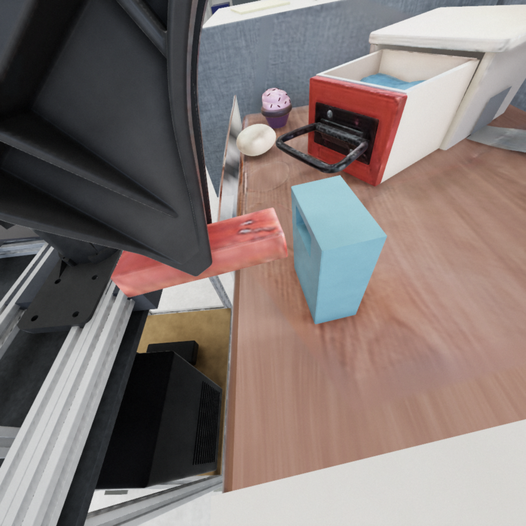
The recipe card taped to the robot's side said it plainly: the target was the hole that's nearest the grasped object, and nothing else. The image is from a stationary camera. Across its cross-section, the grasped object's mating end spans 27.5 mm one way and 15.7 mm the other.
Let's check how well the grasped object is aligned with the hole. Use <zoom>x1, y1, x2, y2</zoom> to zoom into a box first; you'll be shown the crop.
<zoom>20, 0, 330, 310</zoom>
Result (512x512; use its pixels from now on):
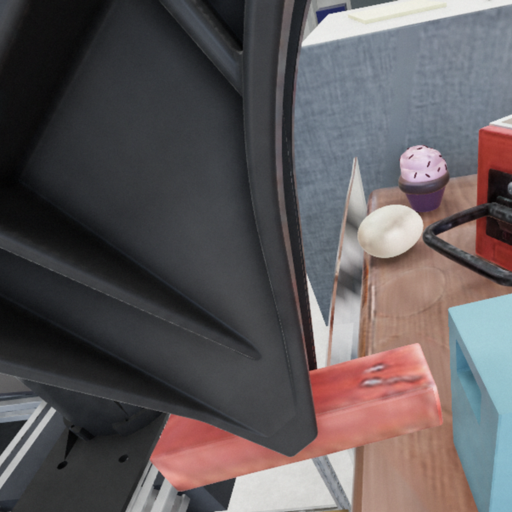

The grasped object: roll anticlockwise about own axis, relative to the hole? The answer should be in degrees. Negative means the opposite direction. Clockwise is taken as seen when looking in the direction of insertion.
9

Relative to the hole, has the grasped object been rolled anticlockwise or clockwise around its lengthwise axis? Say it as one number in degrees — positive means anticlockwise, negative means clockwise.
9

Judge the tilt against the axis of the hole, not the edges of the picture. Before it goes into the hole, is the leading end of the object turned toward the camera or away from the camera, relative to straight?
toward

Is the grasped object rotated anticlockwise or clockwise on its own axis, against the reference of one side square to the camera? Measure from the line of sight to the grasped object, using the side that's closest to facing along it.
Clockwise

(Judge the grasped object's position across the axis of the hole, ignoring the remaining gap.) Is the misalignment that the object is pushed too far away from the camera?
No

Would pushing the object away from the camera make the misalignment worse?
No

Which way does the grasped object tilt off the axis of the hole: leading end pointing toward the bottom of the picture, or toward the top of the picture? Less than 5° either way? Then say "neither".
neither

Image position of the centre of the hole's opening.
[467, 381]

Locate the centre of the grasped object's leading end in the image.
[431, 381]

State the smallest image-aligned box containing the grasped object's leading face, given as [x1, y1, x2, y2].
[419, 340, 444, 426]

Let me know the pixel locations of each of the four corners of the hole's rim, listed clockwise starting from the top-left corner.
[455, 337], [481, 392], [479, 427], [456, 372]

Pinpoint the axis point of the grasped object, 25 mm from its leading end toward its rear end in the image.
[356, 401]

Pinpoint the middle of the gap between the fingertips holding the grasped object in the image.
[307, 412]

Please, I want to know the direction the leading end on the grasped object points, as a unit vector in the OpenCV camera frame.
[0.97, -0.25, -0.02]

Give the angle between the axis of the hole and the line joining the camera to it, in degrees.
78

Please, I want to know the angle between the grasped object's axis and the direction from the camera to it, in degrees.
85

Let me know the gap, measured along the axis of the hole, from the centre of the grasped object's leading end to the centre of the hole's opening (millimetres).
14

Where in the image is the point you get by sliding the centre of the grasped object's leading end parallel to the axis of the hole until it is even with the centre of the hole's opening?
[472, 372]

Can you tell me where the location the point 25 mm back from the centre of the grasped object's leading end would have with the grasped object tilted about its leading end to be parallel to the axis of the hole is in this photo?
[356, 399]
